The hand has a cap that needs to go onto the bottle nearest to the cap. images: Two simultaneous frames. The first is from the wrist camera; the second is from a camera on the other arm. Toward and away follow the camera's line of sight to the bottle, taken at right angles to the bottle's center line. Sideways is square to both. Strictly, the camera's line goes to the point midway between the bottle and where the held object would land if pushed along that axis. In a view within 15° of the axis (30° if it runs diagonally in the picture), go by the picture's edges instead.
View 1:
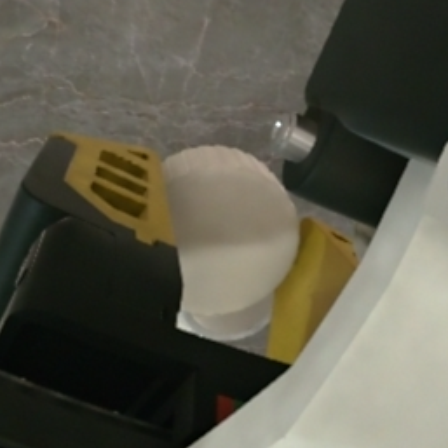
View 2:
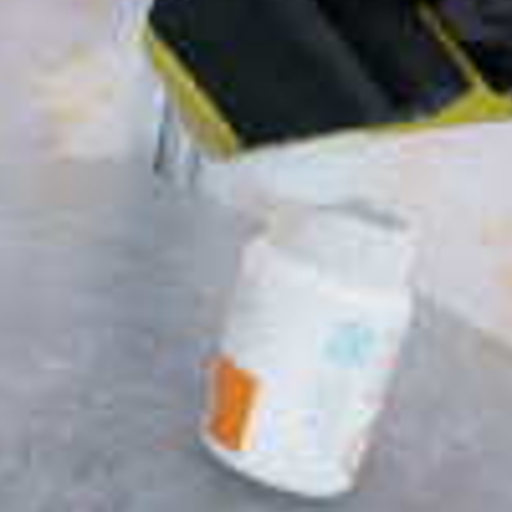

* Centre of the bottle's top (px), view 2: [350, 204]
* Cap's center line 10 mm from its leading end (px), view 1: [215, 236]
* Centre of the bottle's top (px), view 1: [235, 283]
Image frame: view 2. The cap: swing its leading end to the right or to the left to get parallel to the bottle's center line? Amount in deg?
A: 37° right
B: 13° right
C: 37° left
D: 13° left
B
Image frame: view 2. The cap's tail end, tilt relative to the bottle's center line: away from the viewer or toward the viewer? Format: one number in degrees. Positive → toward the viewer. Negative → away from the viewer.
16
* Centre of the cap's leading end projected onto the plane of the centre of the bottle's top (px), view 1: [196, 216]
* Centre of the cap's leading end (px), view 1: [209, 220]
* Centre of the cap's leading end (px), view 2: [269, 152]
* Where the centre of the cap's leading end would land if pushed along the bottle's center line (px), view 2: [262, 182]
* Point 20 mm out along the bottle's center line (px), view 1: [268, 300]
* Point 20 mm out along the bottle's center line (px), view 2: [367, 136]
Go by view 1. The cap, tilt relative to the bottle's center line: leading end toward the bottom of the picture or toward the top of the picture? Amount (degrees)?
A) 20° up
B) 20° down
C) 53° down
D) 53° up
A
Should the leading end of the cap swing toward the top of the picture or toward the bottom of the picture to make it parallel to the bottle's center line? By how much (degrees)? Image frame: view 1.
Down, 20°
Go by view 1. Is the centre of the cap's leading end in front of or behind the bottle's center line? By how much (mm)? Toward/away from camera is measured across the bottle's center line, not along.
In front, 19.6 mm
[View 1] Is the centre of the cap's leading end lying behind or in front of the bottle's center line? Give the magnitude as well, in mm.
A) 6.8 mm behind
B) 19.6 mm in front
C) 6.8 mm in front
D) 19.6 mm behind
B
